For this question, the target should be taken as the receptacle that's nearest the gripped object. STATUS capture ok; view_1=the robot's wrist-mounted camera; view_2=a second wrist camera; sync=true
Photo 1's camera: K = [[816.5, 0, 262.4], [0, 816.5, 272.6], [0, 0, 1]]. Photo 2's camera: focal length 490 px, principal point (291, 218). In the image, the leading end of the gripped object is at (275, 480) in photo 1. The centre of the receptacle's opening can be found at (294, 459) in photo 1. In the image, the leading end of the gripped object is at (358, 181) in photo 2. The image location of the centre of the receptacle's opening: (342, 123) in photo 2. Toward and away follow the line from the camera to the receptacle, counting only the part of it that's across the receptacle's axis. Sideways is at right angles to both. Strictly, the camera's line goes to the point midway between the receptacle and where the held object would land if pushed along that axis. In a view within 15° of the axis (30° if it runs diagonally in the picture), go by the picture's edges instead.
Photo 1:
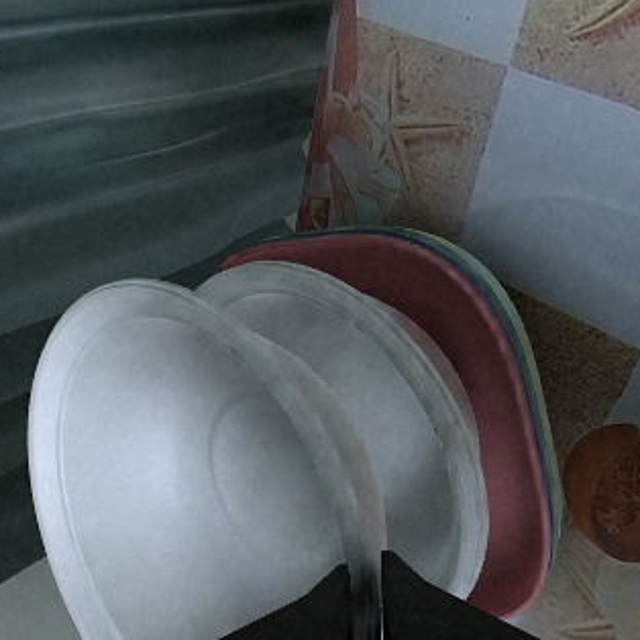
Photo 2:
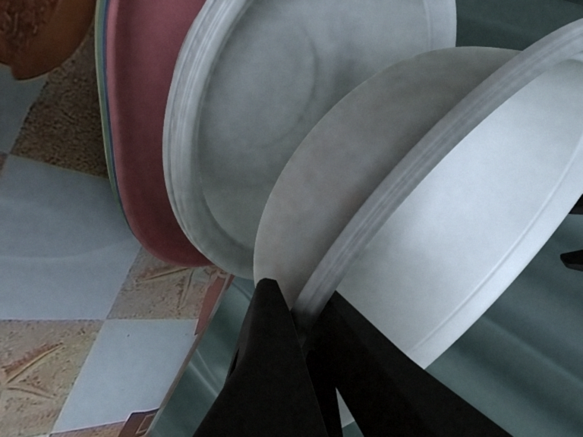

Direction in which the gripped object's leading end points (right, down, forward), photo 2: [-0.61, -0.59, 0.52]
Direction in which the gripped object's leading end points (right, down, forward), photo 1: [0.69, -0.15, 0.71]

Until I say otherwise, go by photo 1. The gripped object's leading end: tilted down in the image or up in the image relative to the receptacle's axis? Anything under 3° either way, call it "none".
Down

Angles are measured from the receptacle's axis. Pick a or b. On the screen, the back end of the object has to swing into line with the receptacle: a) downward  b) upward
a
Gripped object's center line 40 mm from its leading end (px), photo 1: (174, 529)
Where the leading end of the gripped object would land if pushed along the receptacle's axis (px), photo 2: (306, 151)
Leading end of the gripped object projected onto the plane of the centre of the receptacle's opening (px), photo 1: (327, 445)

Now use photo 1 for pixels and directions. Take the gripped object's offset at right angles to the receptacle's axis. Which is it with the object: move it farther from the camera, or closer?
Move it farther from the camera, 19 mm.

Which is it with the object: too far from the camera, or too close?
Too close to the camera, 19 mm.

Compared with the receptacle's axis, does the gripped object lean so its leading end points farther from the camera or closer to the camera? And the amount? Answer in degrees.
Farther, 5°
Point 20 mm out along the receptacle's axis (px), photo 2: (384, 144)
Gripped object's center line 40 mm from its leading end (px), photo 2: (456, 261)

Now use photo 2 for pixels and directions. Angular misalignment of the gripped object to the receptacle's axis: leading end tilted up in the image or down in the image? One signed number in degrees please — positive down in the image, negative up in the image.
-8

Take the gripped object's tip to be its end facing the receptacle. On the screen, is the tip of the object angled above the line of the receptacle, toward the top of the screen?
Yes

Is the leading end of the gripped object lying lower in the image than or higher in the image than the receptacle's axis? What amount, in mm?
Lower, 15 mm

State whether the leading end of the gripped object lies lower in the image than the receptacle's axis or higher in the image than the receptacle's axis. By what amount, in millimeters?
Lower, 15 mm
